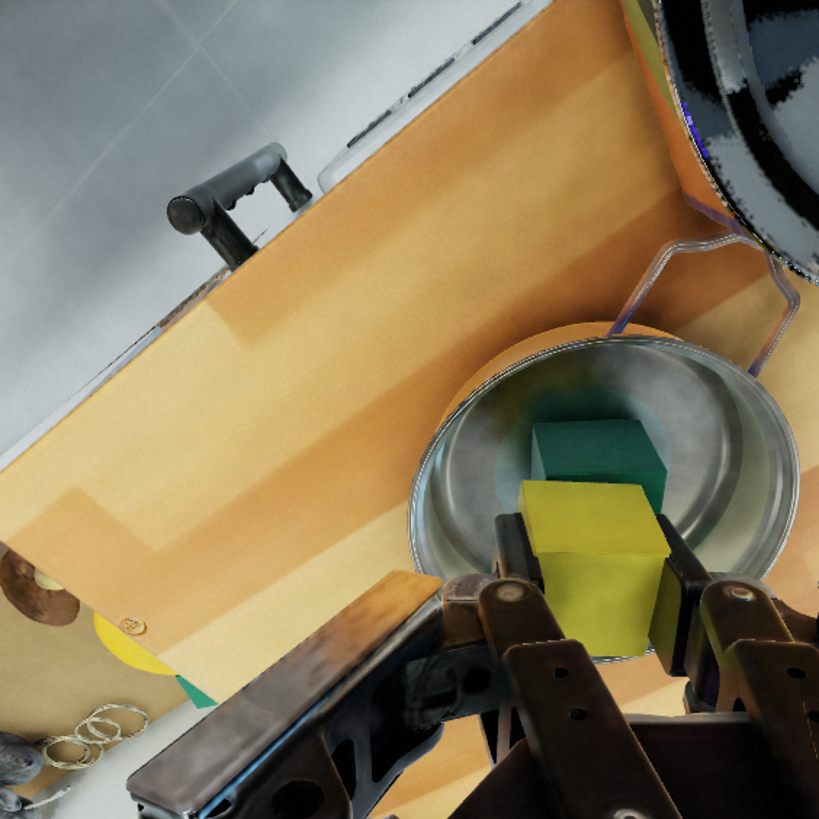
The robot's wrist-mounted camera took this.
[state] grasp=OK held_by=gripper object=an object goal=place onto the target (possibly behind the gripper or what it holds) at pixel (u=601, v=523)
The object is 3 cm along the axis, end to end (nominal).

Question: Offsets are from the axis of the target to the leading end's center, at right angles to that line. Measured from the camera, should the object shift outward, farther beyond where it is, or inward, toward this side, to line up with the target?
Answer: Outward
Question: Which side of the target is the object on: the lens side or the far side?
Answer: the lens side
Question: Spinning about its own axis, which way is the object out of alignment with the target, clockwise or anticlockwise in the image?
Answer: It's out clockwise.
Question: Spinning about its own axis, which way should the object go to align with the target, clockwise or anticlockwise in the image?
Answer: It should go anticlockwise.
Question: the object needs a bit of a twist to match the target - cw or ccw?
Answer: ccw
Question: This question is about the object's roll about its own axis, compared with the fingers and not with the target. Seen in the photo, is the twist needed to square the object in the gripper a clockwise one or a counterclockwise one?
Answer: It's a counterclockwise twist.
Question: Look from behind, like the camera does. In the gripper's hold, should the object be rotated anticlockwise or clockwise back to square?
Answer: It should be rotated anticlockwise by 3 degrees.
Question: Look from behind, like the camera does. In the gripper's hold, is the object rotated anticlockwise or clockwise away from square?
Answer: It's rotated clockwise by 3 degrees.
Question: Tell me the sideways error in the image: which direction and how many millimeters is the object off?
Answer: Left, 8 mm
